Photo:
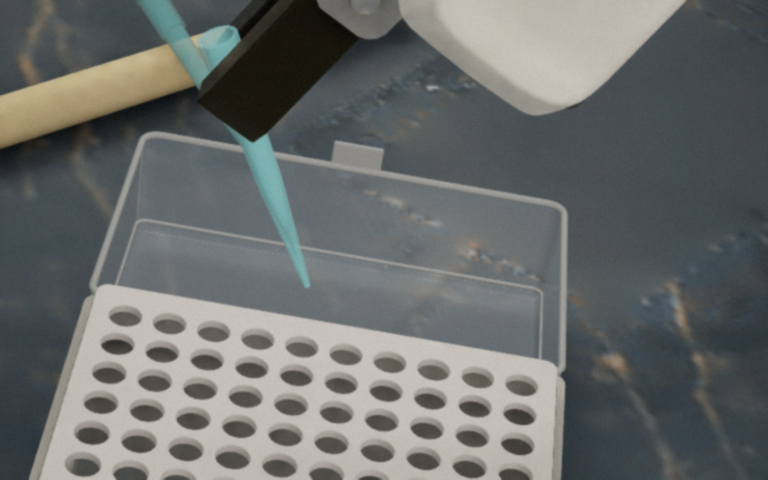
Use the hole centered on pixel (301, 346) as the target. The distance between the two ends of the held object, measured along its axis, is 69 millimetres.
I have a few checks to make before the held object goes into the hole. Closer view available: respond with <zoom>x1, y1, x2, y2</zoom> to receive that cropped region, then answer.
<zoom>200, 150, 450, 400</zoom>
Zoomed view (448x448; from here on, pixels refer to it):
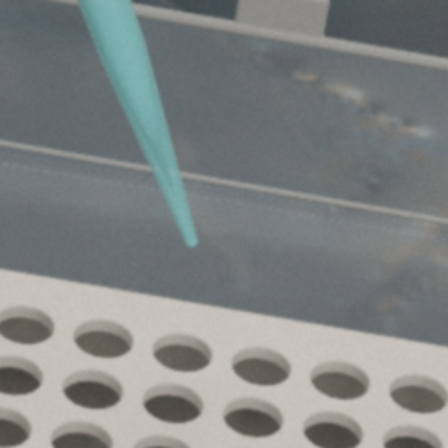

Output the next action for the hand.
Swing the held object's rear end 24.4 degrees right, pivoting on its lower end. Shift the held object 6.0 mm to the near side. Then slide it straight in.
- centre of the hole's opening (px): (182, 351)
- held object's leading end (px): (192, 243)
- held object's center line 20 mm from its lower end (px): (147, 120)
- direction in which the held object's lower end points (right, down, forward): [0.27, 0.79, 0.54]
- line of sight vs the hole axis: 51.0 degrees
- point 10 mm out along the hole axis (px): (192, 292)
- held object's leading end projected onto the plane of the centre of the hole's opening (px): (178, 322)
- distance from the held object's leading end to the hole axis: 6.1 mm
